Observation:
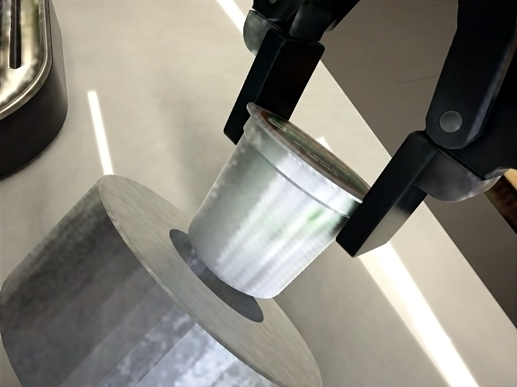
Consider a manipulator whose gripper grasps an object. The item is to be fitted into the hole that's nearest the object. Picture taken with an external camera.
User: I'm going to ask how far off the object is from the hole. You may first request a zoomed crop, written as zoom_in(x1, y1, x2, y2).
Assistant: zoom_in(140, 100, 410, 370)
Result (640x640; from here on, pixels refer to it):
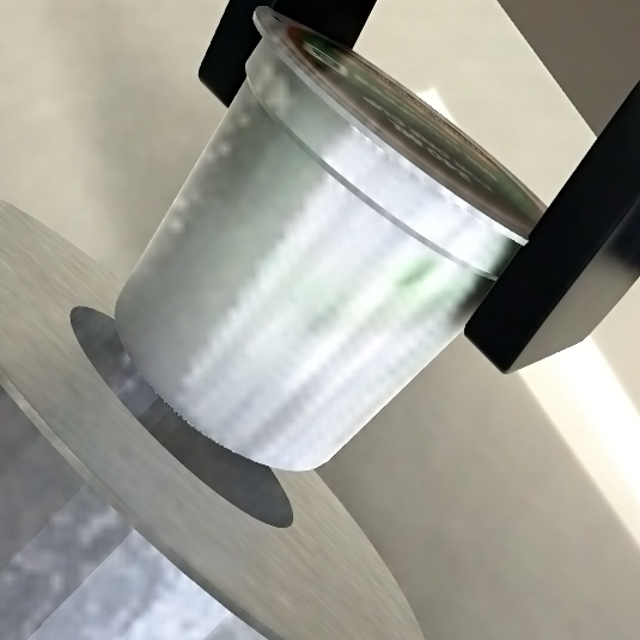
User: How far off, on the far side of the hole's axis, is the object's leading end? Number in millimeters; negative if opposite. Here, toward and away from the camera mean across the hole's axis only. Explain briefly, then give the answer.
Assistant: Leading end at (219, 381), hole at (184, 412)
Gap along the axis ≈ 6.3 mm
Pushed straight in, it lands at (187, 414)
Its miss has a component of 1.0 px farther from the camera
Scale that way ≈ 1.6 px/mm
Offset = 1.0 / 1.6 = 0.6 mm
=> 0.6
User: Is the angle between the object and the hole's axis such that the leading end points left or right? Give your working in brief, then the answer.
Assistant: Leading end at (219, 381)
30 mm back along its center line: (350, 214)
If it were straight, that would be at (372, 224)
The difference has a component of 21.9 px left
At about 7.54 px/mm, that's 21.9 / 7.54 = 2.9 mm
Its tail end leans asin(2.9 / 30) = 6° that way, so its leading end points right
=> right
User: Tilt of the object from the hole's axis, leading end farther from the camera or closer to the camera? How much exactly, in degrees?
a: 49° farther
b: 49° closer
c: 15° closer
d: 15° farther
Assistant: d
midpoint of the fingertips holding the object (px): (373, 216)
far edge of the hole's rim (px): (204, 391)
